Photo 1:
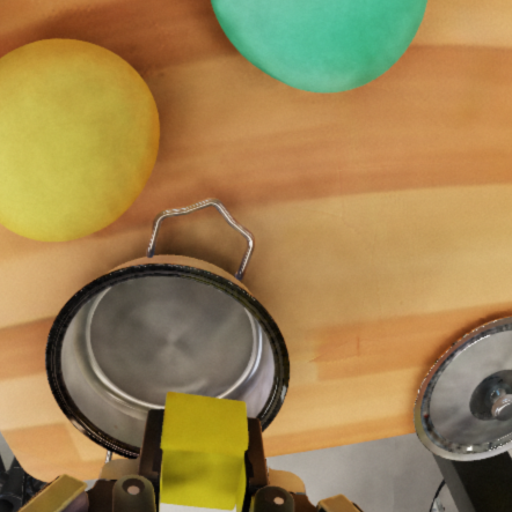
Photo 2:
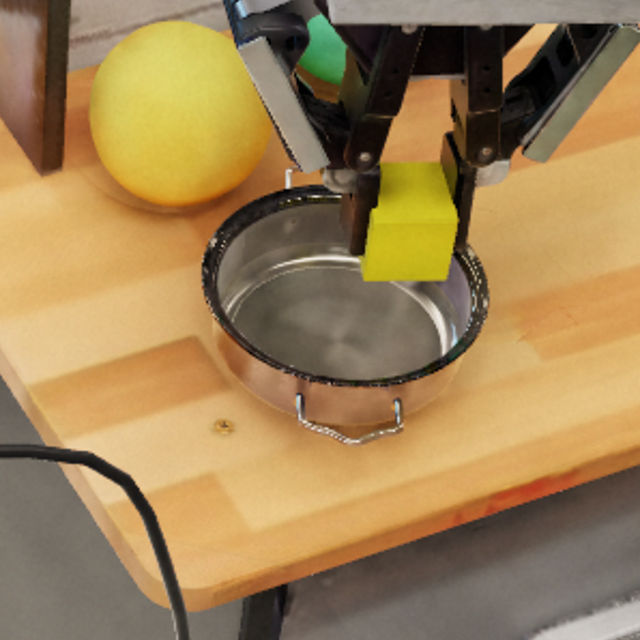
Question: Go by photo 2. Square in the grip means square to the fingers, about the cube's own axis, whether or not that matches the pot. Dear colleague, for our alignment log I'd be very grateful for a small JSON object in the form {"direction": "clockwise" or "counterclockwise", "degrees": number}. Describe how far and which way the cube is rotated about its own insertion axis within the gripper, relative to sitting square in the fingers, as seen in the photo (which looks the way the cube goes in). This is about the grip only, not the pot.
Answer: {"direction": "clockwise", "degrees": 3}
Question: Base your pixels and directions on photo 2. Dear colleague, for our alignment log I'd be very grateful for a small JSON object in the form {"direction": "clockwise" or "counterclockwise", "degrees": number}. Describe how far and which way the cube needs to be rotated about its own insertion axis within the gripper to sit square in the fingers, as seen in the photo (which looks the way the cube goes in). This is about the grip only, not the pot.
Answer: {"direction": "counterclockwise", "degrees": 3}
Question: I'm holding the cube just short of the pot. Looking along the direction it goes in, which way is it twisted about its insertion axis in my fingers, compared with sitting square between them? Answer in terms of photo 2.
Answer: Clockwise
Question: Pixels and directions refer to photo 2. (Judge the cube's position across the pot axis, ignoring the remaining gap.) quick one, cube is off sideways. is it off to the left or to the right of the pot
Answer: to the right
